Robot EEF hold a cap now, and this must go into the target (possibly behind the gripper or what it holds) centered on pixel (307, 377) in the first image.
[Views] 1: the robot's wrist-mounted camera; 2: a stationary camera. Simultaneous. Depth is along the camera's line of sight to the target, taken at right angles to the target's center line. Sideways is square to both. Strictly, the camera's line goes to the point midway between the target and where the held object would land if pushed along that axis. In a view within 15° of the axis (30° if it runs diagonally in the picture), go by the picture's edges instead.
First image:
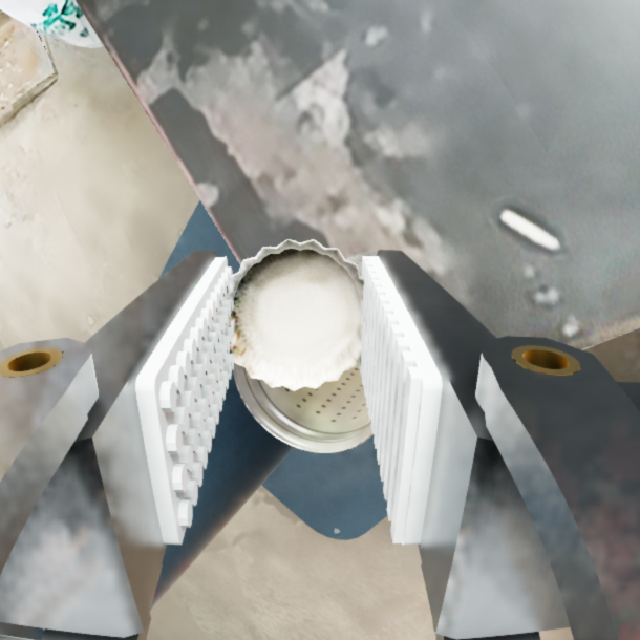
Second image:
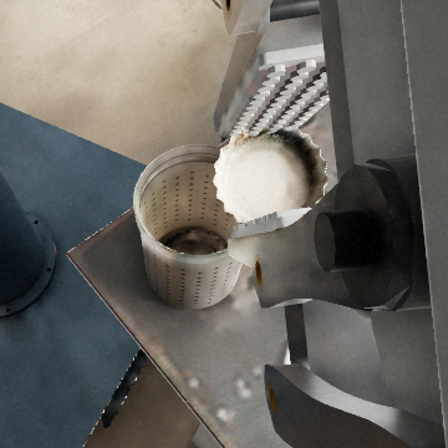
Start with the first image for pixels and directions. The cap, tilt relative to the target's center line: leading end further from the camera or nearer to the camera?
further
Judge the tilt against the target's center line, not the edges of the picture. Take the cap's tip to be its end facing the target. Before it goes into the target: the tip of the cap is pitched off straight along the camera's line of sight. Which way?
Away from the lens
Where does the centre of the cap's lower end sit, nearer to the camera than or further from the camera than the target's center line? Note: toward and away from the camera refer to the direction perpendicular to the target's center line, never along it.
nearer
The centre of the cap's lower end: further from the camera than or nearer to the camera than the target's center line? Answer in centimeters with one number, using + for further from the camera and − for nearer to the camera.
-1.33
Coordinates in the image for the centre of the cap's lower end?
(297, 308)
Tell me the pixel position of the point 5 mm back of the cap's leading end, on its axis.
(296, 317)
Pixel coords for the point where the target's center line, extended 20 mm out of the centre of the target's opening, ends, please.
(264, 418)
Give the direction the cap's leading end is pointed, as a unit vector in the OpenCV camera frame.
[0.00, -0.49, 0.87]
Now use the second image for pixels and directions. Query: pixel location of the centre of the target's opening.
(197, 197)
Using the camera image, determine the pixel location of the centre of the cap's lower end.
(265, 179)
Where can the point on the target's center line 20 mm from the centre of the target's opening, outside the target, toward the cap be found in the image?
(201, 158)
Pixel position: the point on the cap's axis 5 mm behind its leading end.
(269, 176)
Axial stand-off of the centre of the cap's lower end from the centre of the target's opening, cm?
0.77 cm
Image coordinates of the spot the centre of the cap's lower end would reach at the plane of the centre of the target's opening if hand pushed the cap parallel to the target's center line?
(260, 193)
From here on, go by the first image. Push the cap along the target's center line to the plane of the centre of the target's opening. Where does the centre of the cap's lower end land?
(313, 298)
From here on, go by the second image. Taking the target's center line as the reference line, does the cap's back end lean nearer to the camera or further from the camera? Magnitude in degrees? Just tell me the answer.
nearer, 23 degrees
